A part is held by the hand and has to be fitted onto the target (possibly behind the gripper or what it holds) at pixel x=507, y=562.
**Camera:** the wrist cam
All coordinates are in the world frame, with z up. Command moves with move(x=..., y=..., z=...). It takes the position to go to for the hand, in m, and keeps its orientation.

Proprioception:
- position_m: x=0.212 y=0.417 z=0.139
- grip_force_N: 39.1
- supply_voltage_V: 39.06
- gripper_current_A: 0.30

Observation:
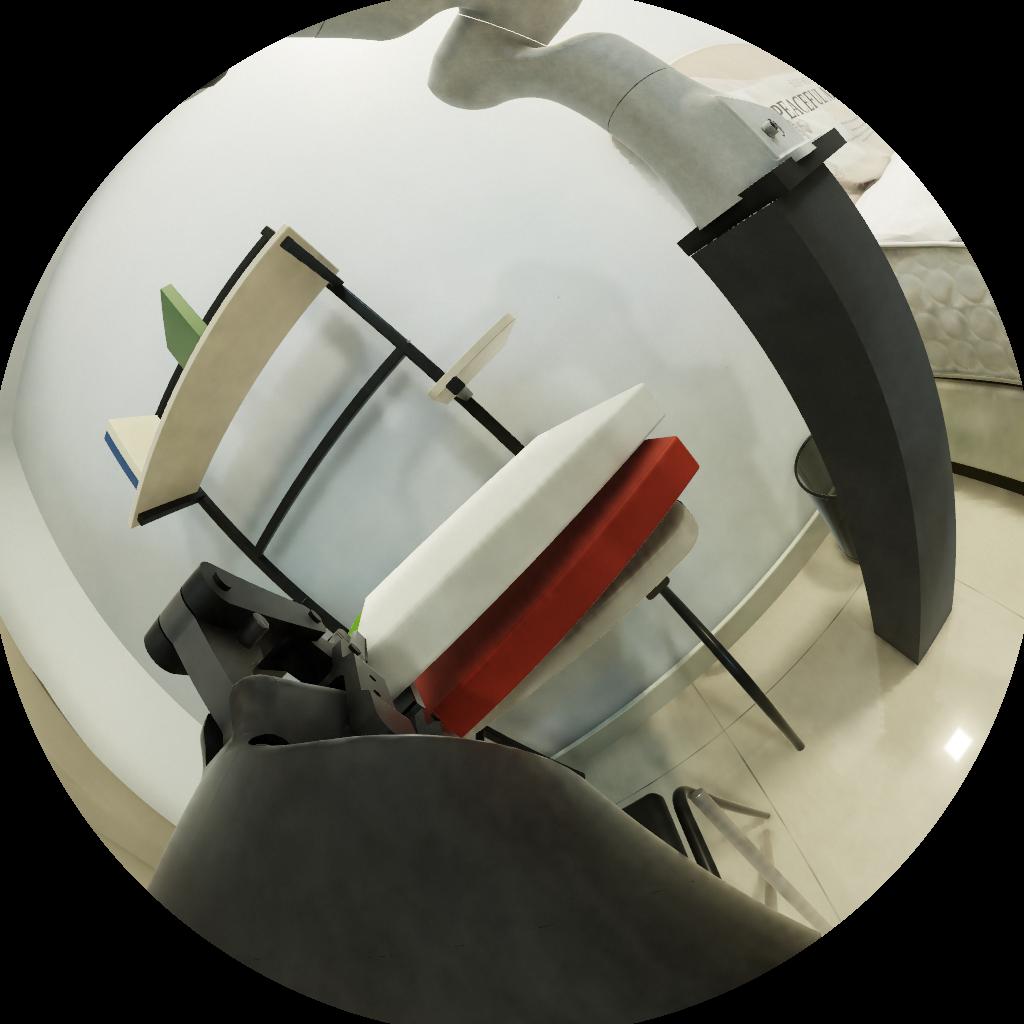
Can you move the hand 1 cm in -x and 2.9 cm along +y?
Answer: move(x=0.202, y=0.446, z=0.139)
